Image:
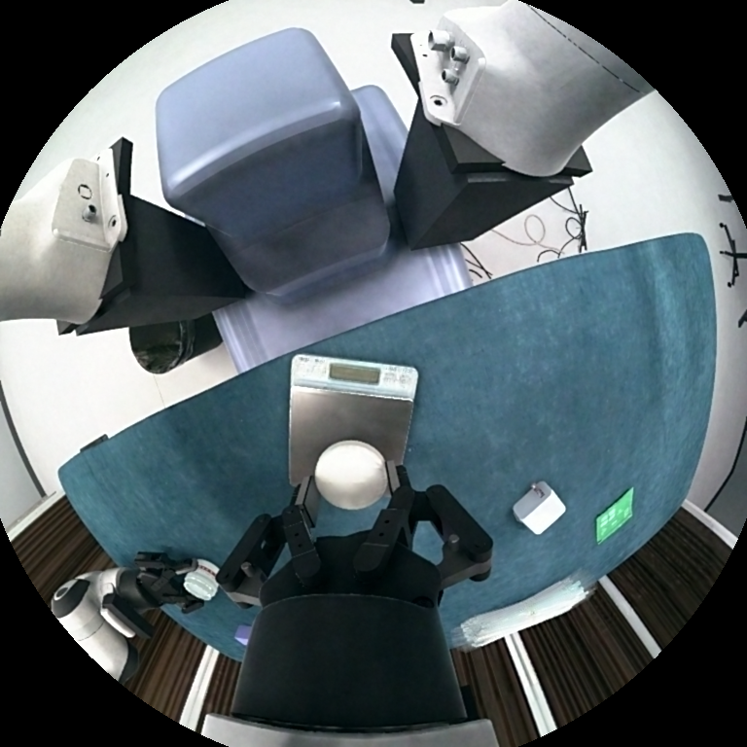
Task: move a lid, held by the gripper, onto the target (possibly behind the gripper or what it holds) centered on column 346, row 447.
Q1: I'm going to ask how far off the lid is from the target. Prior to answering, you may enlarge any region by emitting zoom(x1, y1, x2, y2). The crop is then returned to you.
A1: zoom(240, 310, 460, 530)
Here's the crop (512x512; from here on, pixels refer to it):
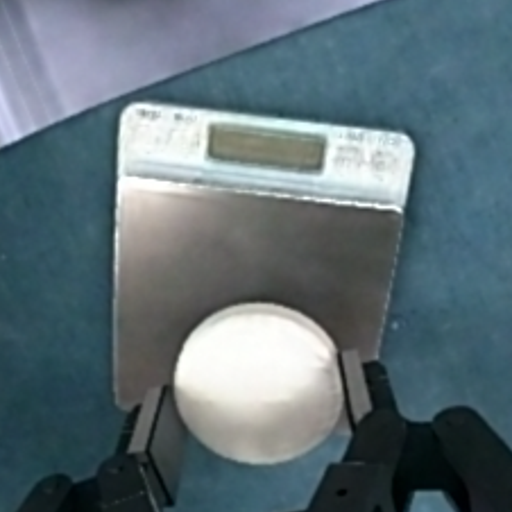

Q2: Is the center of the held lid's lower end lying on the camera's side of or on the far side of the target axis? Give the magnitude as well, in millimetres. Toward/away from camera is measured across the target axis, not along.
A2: far side, 6.6 mm

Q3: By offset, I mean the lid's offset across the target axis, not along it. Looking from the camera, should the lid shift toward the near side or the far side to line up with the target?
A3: Near side

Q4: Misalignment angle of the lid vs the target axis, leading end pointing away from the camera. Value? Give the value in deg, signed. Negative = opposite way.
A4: 9

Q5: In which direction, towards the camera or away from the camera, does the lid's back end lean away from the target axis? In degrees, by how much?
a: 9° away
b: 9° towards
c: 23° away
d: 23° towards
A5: b

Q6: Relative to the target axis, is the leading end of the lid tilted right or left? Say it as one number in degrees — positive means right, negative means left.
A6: 2

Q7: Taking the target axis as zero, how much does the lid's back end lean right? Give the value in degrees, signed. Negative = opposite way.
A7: -2
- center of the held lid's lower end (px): [260, 380]
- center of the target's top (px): [248, 320]
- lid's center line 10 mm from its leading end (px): [258, 393]
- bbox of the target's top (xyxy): [114, 174, 406, 436]
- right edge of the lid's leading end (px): [342, 387]
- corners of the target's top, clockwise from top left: [117, 174], [406, 207], [361, 436], [114, 409]
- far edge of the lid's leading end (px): [253, 449]
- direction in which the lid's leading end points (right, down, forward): [-0.01, -0.08, 1.00]
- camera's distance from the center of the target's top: 24.0 cm
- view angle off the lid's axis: 25°
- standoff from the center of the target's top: 29.0 mm
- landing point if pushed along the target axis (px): [263, 337]
